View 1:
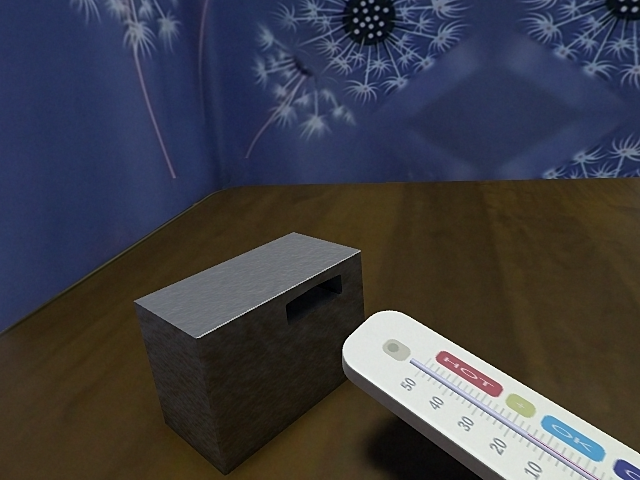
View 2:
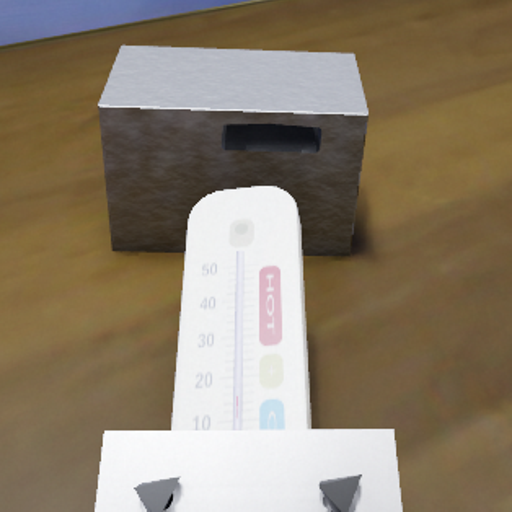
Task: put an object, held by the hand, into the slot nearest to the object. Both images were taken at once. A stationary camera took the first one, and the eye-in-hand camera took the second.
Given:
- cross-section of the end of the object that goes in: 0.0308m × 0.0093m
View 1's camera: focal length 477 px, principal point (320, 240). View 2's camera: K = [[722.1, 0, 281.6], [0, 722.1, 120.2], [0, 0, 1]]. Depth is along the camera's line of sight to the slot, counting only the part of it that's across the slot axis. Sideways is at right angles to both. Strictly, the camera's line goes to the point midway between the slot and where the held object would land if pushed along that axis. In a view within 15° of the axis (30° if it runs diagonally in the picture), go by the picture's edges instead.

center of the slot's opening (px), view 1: (315, 298)
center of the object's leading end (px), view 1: (358, 333)
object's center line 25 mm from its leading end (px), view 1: (418, 372)
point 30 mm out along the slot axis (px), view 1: (374, 320)
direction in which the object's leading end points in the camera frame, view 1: [-0.74, -0.41, 0.54]
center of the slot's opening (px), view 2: (271, 137)
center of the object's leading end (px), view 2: (244, 195)
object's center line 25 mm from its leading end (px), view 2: (243, 270)
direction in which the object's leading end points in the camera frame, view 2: [-0.03, -0.71, 0.70]
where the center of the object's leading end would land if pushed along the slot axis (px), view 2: (246, 141)
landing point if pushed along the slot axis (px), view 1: (302, 309)
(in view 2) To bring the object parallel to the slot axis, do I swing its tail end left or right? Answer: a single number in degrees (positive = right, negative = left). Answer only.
-1
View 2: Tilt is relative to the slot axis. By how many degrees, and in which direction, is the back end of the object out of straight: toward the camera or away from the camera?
14°, away from the camera
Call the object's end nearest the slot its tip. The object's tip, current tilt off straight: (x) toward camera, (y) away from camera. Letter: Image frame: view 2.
x
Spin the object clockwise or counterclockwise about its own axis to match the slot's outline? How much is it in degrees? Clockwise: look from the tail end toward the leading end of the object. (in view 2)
11 deg clockwise
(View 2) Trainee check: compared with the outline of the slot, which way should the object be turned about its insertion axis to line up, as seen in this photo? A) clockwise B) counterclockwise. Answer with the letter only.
A
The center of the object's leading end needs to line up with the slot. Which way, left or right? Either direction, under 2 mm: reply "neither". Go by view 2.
right
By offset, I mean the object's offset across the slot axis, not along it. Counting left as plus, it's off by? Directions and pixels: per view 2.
7.8 mm
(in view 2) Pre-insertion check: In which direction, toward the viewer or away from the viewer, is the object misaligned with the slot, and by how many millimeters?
Away from the viewer, 1.6 mm
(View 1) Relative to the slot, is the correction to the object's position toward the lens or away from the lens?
Away from the lens
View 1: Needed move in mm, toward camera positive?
-4.9 mm
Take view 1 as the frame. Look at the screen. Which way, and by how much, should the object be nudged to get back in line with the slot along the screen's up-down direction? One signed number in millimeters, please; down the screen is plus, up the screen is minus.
-6.3 mm
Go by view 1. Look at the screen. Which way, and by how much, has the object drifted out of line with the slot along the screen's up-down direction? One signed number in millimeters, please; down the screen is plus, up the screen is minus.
+6.3 mm
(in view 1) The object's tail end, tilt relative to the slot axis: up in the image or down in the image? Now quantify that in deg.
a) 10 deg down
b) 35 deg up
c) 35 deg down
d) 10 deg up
a
